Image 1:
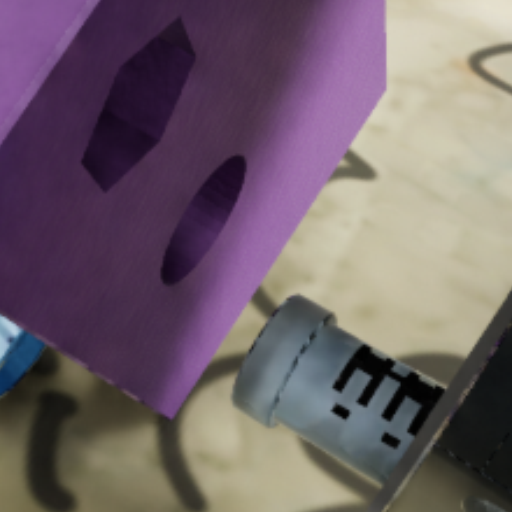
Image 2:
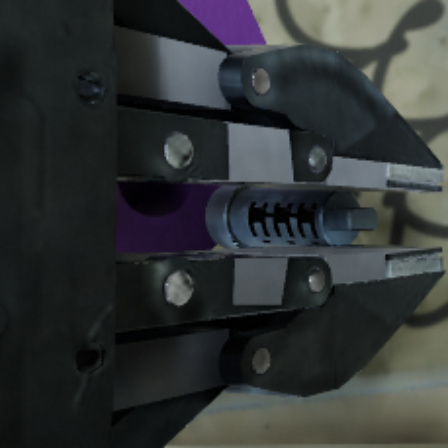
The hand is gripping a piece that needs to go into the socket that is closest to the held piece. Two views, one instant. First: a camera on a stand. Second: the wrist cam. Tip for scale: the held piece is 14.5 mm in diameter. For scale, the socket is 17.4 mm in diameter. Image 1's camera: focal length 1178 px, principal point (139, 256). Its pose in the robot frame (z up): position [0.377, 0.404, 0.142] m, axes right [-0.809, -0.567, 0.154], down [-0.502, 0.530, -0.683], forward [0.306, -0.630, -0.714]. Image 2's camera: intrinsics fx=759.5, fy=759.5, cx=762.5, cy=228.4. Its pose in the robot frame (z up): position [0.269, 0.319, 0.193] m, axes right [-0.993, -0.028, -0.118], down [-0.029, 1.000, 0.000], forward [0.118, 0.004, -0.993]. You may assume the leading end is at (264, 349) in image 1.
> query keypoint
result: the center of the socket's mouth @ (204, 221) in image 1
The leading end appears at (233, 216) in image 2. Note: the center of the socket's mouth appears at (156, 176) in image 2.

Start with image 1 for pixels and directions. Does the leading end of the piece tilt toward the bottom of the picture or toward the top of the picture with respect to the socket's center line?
down
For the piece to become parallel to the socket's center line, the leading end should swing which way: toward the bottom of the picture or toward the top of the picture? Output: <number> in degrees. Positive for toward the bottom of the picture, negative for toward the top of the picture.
-1.8
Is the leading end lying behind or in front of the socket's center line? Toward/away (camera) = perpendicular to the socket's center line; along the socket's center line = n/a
in front
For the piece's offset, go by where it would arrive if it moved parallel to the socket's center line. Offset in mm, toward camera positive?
2 mm
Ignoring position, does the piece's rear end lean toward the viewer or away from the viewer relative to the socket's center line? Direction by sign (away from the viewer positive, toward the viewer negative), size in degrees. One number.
-1.4
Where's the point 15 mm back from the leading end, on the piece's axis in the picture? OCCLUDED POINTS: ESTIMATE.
(385, 419)
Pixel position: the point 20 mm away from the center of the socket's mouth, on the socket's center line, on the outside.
(353, 310)
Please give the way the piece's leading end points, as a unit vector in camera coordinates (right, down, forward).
[-0.82, -0.47, 0.33]
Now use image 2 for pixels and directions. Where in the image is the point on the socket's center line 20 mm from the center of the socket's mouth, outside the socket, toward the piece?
(242, 178)
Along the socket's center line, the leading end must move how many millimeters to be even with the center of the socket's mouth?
14 mm
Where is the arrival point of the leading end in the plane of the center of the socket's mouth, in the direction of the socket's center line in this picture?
(173, 214)
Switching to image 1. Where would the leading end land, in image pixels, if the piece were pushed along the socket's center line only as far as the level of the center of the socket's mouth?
(159, 283)
